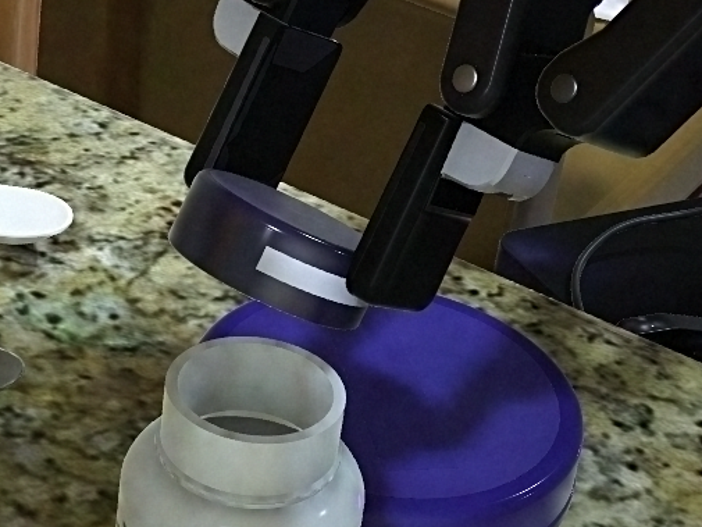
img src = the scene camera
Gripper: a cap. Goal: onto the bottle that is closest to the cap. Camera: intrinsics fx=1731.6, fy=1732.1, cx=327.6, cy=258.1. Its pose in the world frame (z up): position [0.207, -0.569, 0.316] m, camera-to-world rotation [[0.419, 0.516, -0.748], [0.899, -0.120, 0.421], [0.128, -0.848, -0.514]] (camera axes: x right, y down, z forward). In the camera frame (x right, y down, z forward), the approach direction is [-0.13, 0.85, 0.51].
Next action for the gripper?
Swing the cap's upper end 18° to the left and 21° nearer to the camera, pivoting on its lower end. Shift the cap 1.3 mm to the right and 1.5 mm further from the camera. Then push it straight on.
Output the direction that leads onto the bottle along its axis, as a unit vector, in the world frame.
[0.00, 0.00, -1.00]
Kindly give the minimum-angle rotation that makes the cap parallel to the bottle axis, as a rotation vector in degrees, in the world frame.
[26, 10, 0]
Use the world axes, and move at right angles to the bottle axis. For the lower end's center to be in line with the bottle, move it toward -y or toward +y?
+y
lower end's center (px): (262, 281)
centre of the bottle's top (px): (256, 387)
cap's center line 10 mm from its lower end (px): (285, 234)
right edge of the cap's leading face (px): (357, 326)
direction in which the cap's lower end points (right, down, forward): [-0.43, 0.89, 0.15]
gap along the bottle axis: 25.5 mm
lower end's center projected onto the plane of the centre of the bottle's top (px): (248, 391)
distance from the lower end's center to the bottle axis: 2.0 mm
